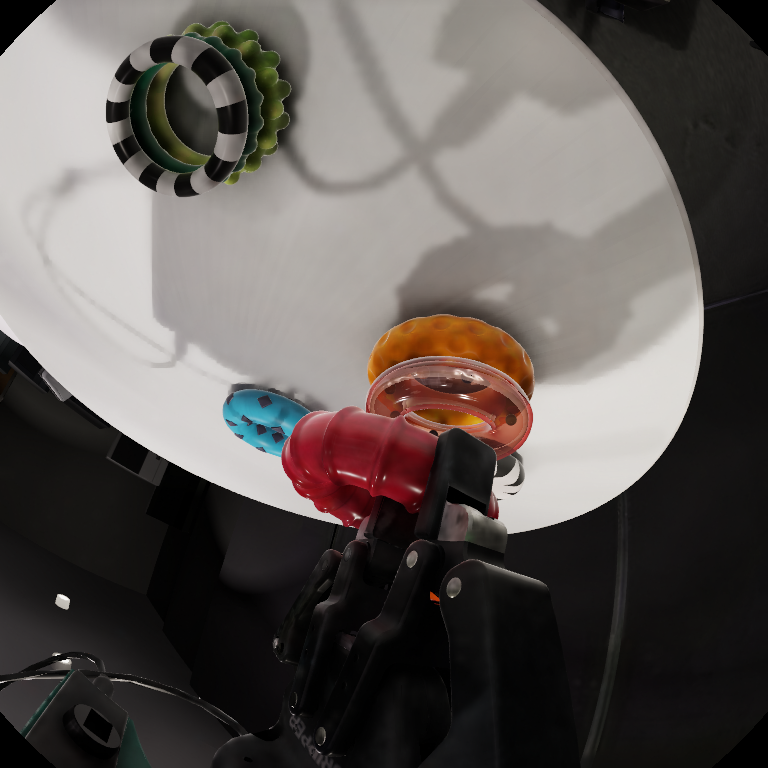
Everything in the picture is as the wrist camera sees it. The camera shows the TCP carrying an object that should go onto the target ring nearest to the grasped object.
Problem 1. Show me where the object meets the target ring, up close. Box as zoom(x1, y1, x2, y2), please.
zoom(250, 270, 670, 690)
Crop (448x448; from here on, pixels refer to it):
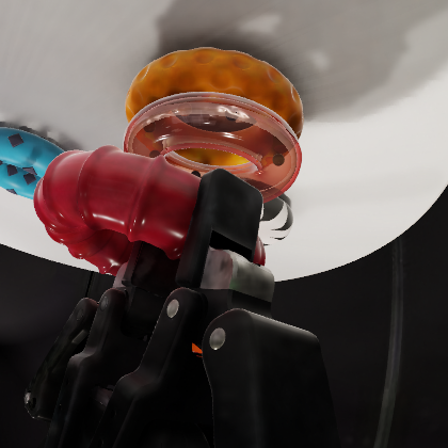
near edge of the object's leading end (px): (163, 151)

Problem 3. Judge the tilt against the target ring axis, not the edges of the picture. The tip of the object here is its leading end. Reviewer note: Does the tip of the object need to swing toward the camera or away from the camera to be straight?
The tip needs to swing 5° toward the camera.

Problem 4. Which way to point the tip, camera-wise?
Toward the camera.
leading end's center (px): (158, 204)

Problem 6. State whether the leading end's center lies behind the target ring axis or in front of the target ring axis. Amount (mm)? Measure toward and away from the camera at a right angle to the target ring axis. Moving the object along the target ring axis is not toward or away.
3.3 mm in front

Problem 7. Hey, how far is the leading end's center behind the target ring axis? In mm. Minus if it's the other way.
-3.3

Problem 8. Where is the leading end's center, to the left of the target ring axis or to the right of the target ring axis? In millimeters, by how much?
19.3 mm left

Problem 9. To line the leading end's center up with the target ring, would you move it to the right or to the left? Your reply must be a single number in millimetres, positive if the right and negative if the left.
19.3
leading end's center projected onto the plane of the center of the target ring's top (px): (165, 169)
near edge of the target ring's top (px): (220, 139)

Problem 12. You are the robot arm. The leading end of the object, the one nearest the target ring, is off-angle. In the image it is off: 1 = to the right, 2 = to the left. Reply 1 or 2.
1

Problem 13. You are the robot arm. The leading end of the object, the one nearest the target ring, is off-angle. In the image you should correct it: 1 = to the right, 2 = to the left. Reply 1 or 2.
2
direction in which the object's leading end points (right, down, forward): [0.36, -0.73, 0.58]
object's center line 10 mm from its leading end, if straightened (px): (153, 226)
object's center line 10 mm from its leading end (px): (150, 224)
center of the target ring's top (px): (208, 180)
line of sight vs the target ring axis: 65°
